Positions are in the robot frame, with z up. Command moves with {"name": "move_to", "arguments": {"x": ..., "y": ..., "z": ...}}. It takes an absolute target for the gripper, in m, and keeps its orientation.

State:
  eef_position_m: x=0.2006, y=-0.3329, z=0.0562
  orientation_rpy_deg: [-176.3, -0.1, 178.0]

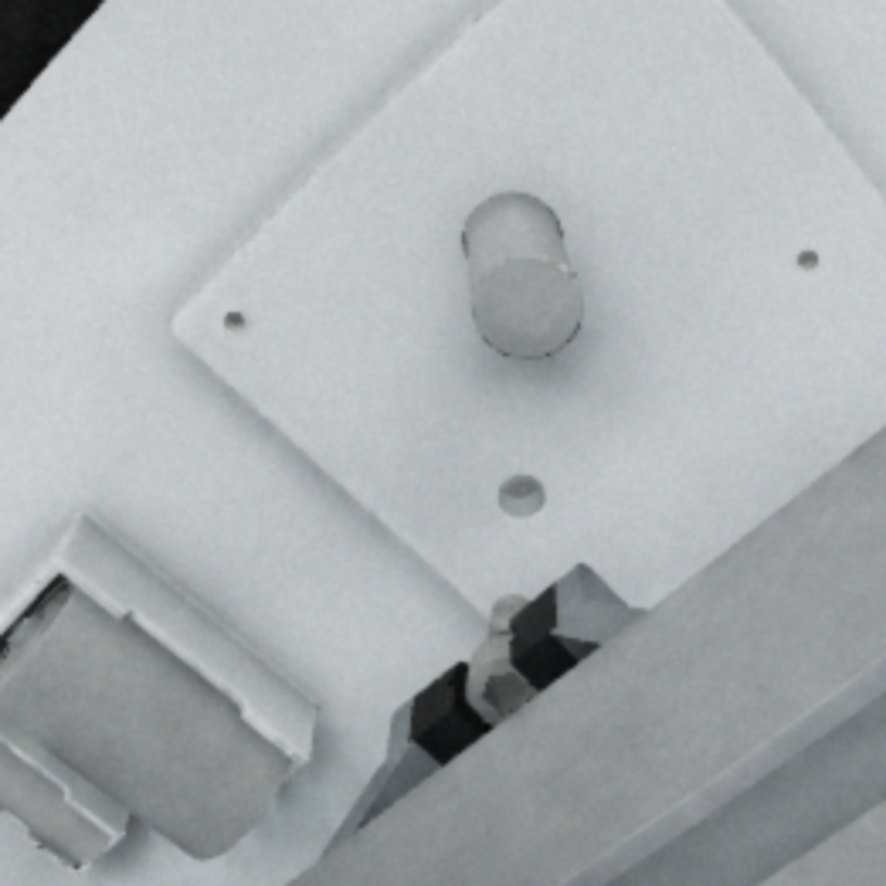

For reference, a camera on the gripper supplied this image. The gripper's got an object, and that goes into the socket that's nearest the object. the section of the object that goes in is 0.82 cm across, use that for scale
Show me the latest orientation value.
[-176.3, -0.1, 178.0]

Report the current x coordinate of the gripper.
0.2006 m

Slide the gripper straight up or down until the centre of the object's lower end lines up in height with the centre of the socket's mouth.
{"name": "move_to", "arguments": {"x": 0.2006, "y": -0.3329, "z": 0.0287}}

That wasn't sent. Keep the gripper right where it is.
{"name": "move_to", "arguments": {"x": 0.2006, "y": -0.3329, "z": 0.0562}}
